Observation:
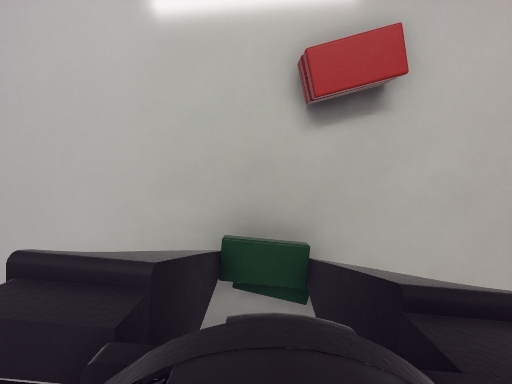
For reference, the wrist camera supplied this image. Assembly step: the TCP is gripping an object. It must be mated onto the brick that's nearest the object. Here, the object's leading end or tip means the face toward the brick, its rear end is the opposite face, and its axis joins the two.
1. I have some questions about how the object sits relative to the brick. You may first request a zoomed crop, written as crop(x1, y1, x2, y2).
crop(150, 160, 360, 370)
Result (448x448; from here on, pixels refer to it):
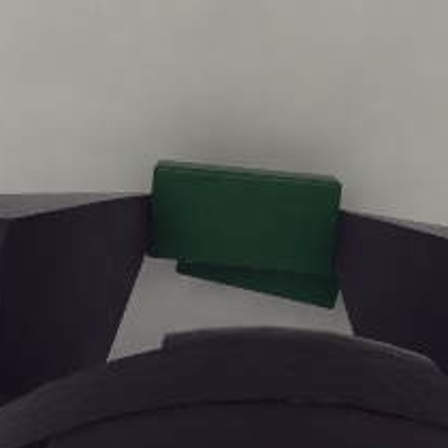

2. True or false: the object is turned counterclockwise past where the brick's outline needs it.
True

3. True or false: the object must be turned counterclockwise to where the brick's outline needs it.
False

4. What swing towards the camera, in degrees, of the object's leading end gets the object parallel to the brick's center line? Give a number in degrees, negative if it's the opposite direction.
6

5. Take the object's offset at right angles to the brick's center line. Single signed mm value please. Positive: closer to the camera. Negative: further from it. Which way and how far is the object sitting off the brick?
15.7

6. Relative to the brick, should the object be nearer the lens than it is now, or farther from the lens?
Farther

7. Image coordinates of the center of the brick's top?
[264, 256]

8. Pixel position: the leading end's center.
[243, 211]

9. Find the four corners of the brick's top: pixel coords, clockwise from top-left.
[192, 197], [358, 236], [334, 312], [173, 275]

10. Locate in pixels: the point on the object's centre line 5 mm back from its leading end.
[243, 218]

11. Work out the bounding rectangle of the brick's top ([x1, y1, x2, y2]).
[173, 197, 358, 312]

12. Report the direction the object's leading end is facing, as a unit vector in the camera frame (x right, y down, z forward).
[0.02, -0.07, 1.00]

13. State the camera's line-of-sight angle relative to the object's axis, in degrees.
18 degrees

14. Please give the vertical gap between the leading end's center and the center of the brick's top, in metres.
0.0071 m

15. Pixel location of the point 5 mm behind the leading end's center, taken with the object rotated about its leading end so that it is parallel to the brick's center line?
[243, 220]

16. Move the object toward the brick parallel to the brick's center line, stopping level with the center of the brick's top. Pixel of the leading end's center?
[242, 198]
